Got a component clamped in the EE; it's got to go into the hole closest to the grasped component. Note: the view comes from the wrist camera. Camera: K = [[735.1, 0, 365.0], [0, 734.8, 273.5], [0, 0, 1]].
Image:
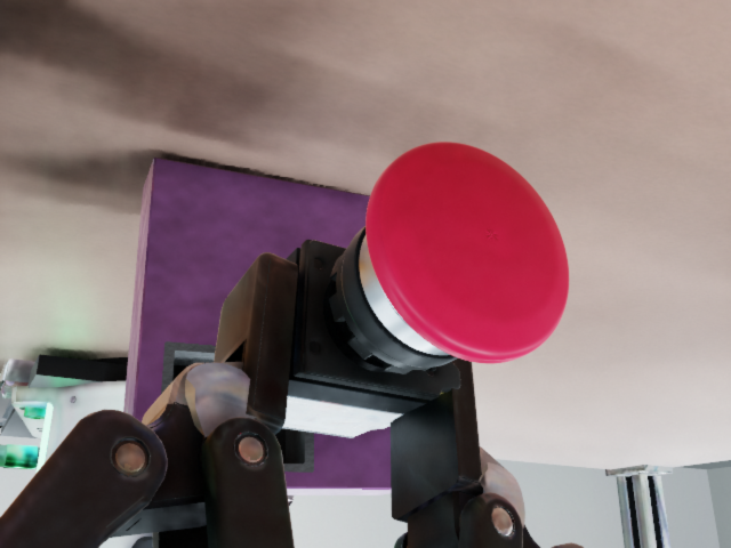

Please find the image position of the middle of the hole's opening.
(240, 407)
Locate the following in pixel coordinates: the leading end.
(293, 373)
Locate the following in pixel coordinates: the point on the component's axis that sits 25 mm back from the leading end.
(339, 341)
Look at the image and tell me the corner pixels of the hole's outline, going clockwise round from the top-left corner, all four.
(174, 350), (304, 360), (304, 464), (167, 461)
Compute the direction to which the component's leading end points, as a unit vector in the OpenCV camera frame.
[-0.48, 0.38, 0.79]
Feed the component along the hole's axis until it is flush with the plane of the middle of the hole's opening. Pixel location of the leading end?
(257, 397)
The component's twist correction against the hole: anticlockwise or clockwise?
The twist correction is anticlockwise.
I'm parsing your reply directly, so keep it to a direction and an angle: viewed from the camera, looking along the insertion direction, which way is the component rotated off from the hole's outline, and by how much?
clockwise 5°
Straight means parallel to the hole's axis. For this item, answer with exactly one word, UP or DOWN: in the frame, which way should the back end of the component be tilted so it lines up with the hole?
DOWN
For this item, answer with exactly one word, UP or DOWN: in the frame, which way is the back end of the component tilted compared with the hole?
UP
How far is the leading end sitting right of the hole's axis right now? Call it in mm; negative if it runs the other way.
5
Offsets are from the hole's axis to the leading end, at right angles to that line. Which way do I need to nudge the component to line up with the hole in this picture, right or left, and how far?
Left, 5 mm
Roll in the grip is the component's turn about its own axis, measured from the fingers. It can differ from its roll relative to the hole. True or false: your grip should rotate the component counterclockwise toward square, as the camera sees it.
False
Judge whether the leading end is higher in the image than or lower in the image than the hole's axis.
higher
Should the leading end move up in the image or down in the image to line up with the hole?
down
